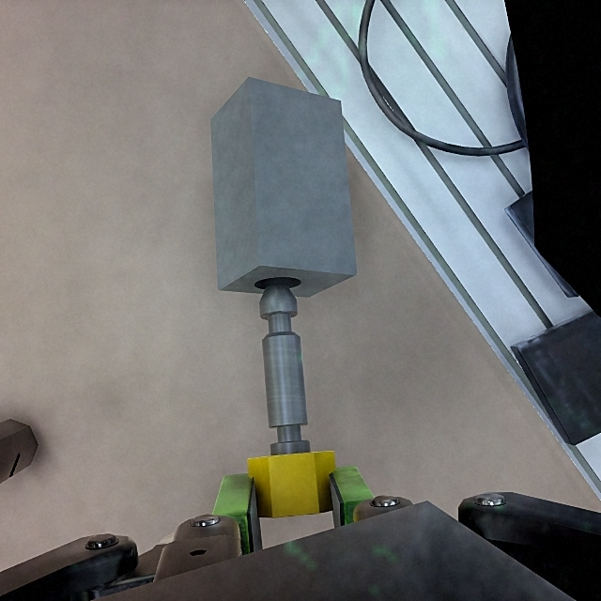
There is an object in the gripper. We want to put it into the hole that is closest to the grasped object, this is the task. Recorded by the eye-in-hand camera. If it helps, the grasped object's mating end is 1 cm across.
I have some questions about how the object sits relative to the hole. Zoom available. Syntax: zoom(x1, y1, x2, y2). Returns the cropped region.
zoom(180, 230, 400, 450)
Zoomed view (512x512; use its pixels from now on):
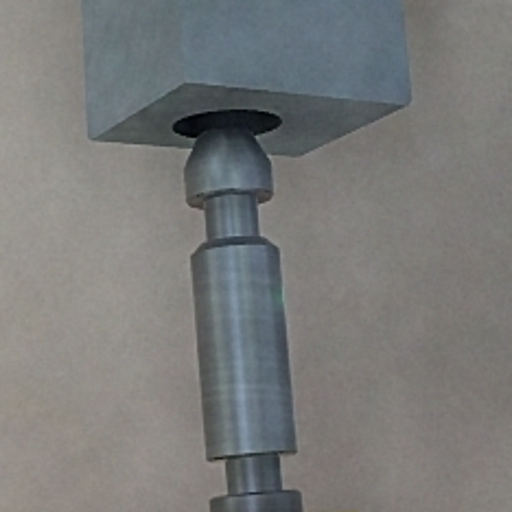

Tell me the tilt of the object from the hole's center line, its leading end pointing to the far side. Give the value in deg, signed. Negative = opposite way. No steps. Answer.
-1

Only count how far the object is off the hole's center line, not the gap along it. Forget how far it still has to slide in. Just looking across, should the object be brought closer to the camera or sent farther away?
farther away

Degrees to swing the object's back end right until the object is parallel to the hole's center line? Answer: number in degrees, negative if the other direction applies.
-1

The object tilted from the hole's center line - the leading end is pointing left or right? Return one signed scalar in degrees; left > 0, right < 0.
1

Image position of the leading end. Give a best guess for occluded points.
(224, 133)

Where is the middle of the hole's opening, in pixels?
(227, 125)

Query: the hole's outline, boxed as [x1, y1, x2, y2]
[172, 109, 282, 139]

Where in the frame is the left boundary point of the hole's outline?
(171, 128)

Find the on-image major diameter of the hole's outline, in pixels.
111 px

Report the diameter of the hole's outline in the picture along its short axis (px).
29 px

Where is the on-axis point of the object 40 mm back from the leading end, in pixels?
(255, 494)

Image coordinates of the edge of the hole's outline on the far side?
(227, 139)

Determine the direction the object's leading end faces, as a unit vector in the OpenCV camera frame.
[-0.09, -0.97, 0.23]

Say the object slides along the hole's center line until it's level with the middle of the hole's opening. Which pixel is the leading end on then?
(223, 119)

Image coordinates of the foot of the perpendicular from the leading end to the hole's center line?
(227, 138)

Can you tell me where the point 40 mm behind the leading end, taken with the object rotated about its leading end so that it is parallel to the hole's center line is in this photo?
(247, 494)
